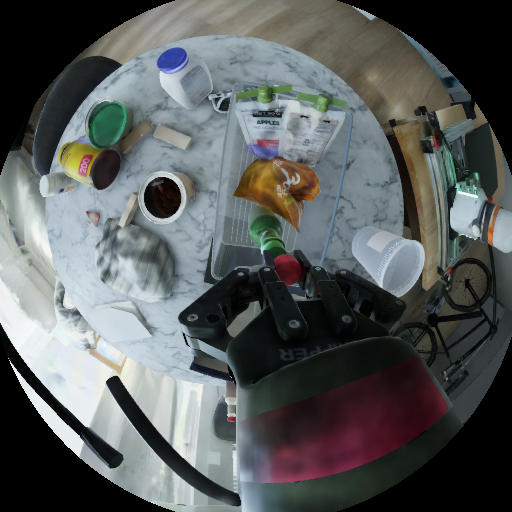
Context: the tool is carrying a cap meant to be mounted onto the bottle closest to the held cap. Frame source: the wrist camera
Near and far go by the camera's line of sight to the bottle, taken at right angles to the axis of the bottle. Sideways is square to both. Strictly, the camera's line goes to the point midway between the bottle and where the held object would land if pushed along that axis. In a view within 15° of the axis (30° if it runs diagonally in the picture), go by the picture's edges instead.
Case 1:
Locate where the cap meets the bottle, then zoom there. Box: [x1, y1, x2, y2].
[250, 200, 350, 300]
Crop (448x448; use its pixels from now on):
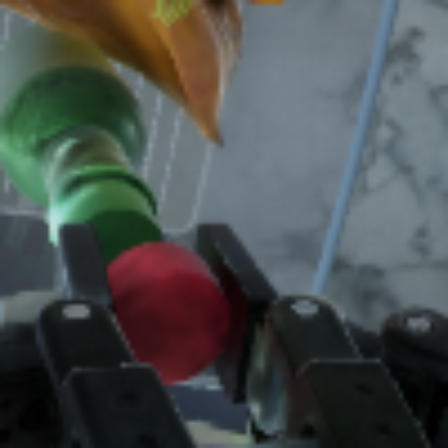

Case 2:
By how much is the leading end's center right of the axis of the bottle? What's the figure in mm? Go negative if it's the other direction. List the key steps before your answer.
Leading end at (154, 298), bottle at (117, 254)
Gap along the axis ≈ 19.3 mm
Pushed straight on, it lands at (136, 256)
Its miss has a component of 17.3 px right
Scale that way ≈ 4.67 px/mm
Offset = 17.3 / 4.67 = 3.7 mm
=> 3.7

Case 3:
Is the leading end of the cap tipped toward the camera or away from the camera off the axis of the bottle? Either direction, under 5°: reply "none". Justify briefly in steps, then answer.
Leading end at (154, 298)
10 mm back along its center line: (165, 323)
If it were straight, that would be at (165, 323)
The difference has a component of 0.3 px away from the camera
At about 4.63 px/mm, that's 0.3 / 4.63 = 0.1 mm
Its back end leans asin(0.1 / 10) = 1° that way, so its leading end points toward the camera
=> none

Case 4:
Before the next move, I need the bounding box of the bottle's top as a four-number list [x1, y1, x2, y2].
[68, 208, 165, 298]

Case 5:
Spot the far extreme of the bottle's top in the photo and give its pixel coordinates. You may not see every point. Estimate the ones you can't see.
(133, 294)

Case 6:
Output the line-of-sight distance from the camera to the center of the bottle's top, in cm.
17.7 cm

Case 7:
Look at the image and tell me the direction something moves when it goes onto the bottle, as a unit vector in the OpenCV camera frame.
[-0.06, -0.41, 0.91]

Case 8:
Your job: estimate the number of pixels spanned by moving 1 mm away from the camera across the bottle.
4.2

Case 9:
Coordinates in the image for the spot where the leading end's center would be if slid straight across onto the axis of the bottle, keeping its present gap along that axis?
(132, 295)

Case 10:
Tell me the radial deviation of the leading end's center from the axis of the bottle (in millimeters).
4.3 mm

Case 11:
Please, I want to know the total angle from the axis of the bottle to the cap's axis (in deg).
0°
